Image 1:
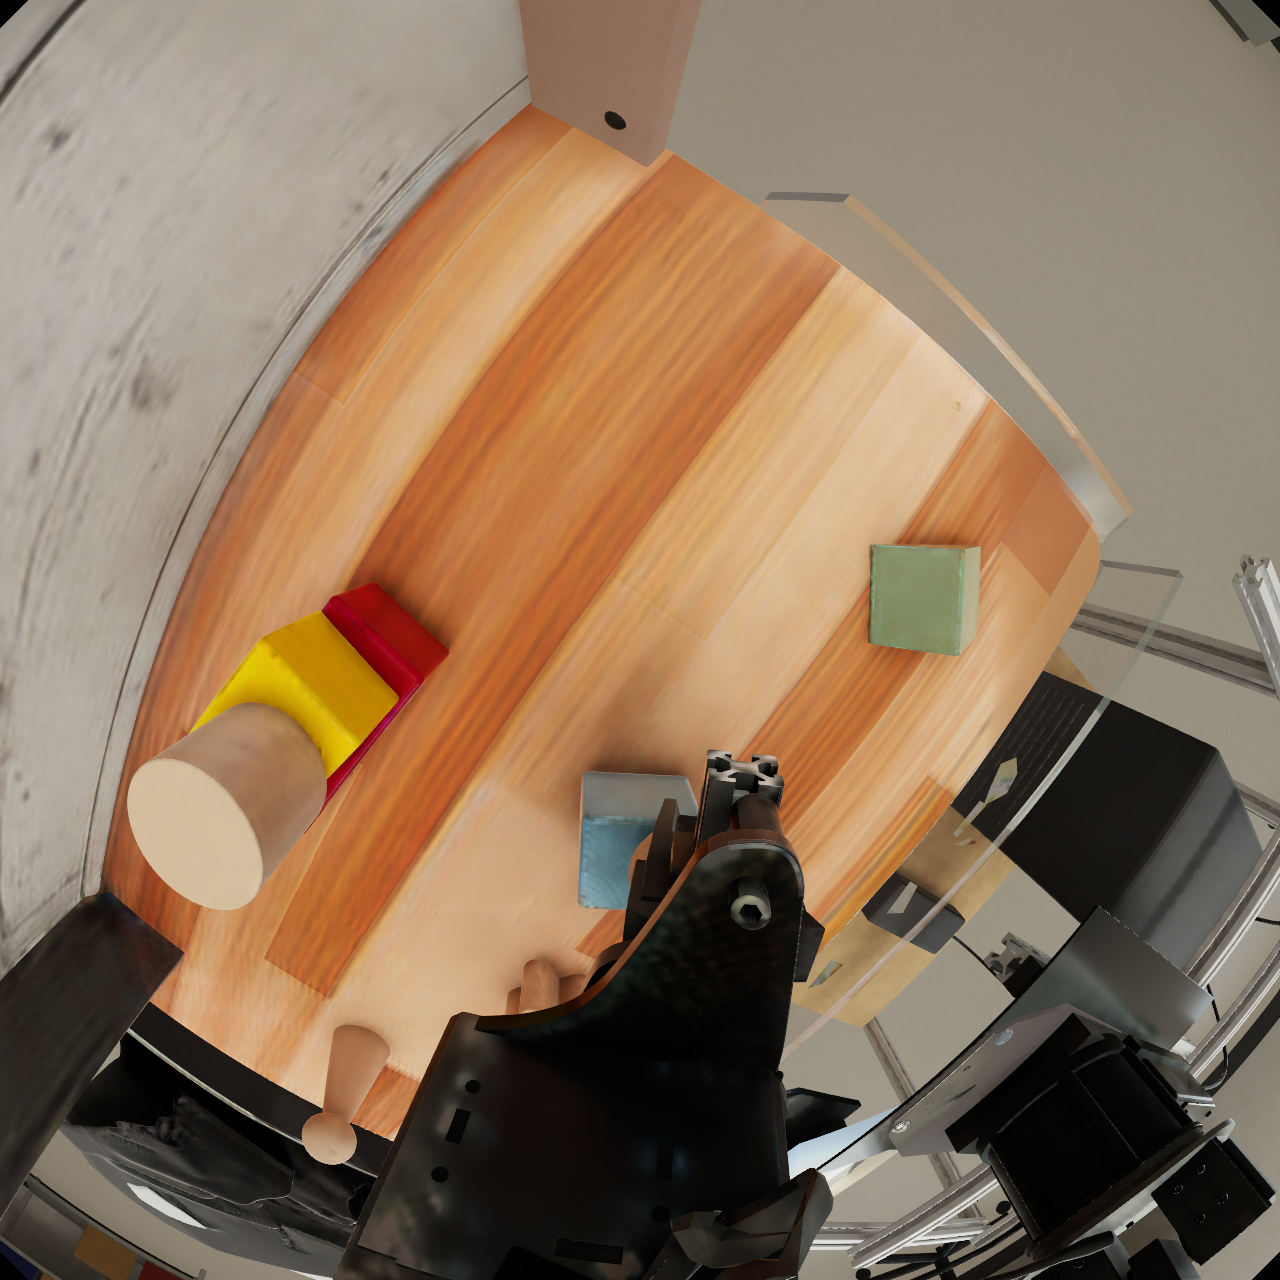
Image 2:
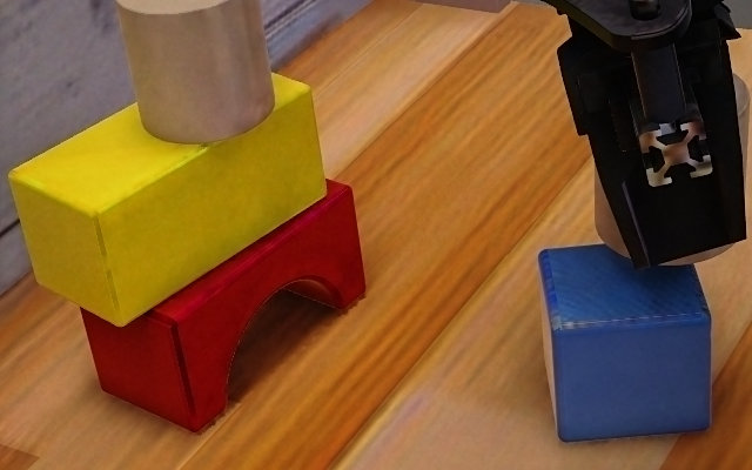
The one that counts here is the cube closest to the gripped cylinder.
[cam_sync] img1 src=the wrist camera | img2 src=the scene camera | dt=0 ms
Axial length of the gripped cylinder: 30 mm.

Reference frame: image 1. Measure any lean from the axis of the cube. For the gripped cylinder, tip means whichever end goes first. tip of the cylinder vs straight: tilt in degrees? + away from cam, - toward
-2°

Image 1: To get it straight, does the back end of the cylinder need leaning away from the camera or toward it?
Toward the camera

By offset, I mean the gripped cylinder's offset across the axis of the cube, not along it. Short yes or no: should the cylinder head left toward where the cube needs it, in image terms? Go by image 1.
Yes

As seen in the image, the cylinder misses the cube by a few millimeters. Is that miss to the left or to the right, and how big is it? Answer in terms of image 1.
To the right, 11.6 mm

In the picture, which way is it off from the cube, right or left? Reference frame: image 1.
right

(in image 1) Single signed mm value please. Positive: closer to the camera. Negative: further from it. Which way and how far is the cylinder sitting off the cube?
2.7

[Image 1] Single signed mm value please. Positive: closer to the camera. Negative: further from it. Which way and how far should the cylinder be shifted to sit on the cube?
-2.7
